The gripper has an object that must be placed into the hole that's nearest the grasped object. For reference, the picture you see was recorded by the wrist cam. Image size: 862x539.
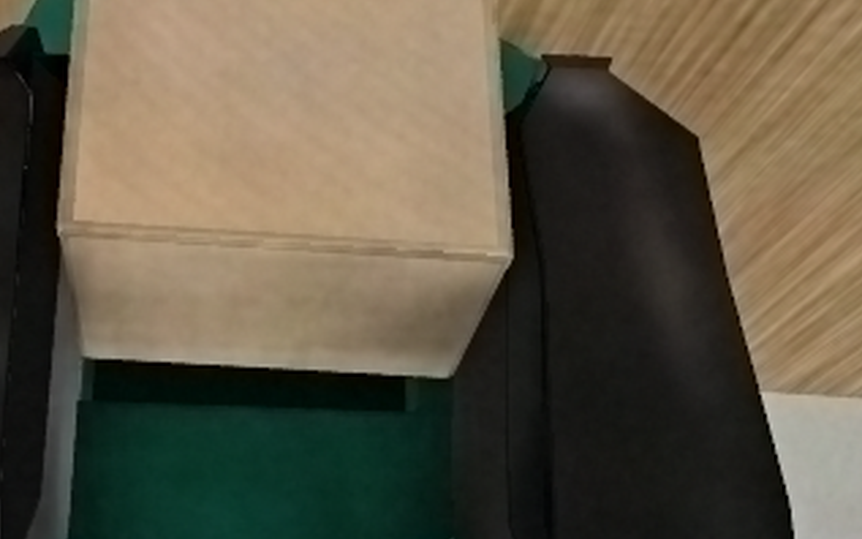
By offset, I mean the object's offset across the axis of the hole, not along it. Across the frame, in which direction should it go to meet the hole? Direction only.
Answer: left
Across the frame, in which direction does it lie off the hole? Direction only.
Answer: right
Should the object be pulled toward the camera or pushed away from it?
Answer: pushed
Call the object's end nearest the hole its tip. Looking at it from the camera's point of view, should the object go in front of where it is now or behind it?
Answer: behind
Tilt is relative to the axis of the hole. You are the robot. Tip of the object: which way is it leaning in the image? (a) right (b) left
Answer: b
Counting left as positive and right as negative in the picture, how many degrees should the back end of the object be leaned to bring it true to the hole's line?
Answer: 4°
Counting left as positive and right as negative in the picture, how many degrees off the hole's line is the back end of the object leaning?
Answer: -4°
